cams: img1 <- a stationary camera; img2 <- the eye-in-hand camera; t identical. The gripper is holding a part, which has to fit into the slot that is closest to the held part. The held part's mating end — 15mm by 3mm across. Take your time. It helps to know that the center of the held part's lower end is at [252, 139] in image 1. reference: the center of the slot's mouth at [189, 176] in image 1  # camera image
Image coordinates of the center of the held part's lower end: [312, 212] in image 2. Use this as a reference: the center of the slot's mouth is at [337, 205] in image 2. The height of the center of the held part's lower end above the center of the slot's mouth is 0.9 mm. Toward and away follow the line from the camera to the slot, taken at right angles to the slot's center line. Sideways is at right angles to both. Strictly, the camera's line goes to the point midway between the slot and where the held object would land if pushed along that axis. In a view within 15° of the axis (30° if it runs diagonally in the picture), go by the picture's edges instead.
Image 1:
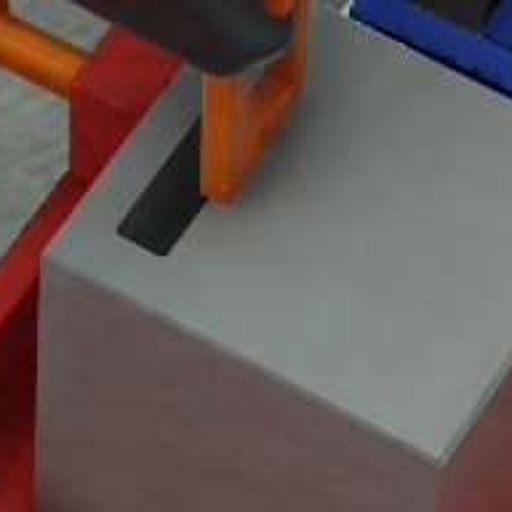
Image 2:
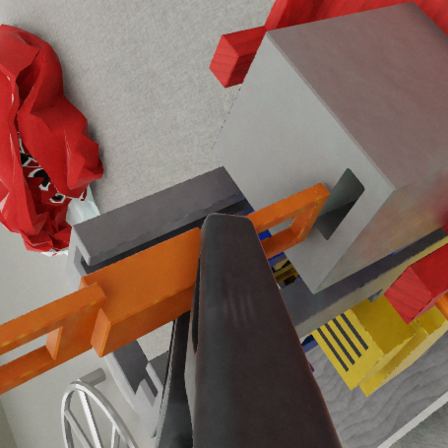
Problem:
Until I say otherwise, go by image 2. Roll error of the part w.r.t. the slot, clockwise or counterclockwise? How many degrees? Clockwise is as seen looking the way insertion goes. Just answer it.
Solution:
Counterclockwise, 4 deg
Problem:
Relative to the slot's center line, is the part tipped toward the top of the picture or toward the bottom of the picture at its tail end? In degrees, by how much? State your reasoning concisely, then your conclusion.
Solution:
Leading end at [312, 212]
50 mm back along its center line: [74, 325]
If it were straight, that would be at [70, 316]
The difference has a component of 10.3 px toward the bottom of the picture
At about 6.86 px/mm, that's 10.3 / 6.86 = 1.5 mm
Its tail end leans asin(1.5 / 50) = 2° that way, so its leading end points toward the top of the picture
Answer: Down, 2 deg
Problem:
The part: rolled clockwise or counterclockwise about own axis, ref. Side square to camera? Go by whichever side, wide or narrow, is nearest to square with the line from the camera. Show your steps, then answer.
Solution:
Across its leading end, its midline runs from [308, 206] to [317, 217]
Square to the camera, that would run from [309, 204] to [316, 219]
So it's rolled about 24° counterclockwise
Answer: Counterclockwise
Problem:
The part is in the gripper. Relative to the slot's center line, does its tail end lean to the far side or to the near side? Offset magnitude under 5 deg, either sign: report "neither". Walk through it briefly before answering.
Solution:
Leading end at [312, 212]
50 mm back along its center line: [74, 325]
If it were straight, that would be at [70, 316]
The difference has a component of 0.6 px to the near side
At about 2.22 px/mm, that's 0.6 / 2.22 = 0.3 mm
Its tail end leans asin(0.3 / 50) = 0° that way
Answer: neither
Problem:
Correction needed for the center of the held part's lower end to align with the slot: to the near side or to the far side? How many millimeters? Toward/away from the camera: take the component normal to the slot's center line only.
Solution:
Near side, 6.3 mm
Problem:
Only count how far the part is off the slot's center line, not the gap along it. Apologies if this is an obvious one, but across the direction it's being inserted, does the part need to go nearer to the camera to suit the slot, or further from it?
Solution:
nearer
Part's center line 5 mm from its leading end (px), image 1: [253, 105]
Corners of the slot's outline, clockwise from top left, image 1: [214, 94], [265, 120], [164, 259], [113, 232]
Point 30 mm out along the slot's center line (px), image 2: [205, 262]
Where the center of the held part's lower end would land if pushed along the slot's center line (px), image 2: [316, 210]
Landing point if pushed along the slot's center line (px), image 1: [251, 145]
